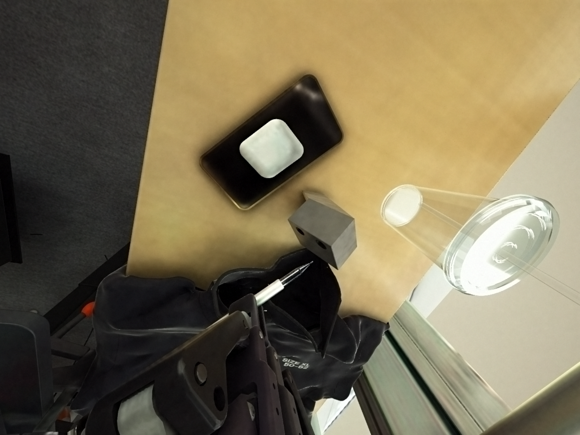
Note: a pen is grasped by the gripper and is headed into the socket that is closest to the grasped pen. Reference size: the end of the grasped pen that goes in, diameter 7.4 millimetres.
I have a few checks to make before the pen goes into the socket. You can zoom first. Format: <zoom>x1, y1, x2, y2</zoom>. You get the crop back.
<zoom>250, 210, 350, 310</zoom>
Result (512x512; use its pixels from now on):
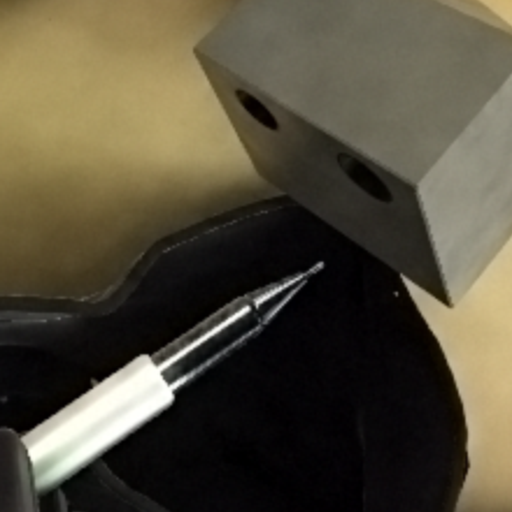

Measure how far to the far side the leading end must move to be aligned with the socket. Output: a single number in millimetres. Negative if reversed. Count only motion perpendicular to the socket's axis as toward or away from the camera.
-5.6

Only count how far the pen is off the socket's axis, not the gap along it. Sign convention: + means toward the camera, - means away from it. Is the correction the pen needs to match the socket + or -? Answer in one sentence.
The correction is +.

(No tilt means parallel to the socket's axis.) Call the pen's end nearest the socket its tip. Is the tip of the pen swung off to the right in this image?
Yes.
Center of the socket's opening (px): [364, 178]
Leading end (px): [322, 263]
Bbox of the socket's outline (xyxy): [339, 155, 389, 200]
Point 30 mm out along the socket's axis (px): [252, 304]
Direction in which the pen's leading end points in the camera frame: [0.83, -0.51, 0.23]
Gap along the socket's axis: 15.6 mm
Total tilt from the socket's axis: 13°
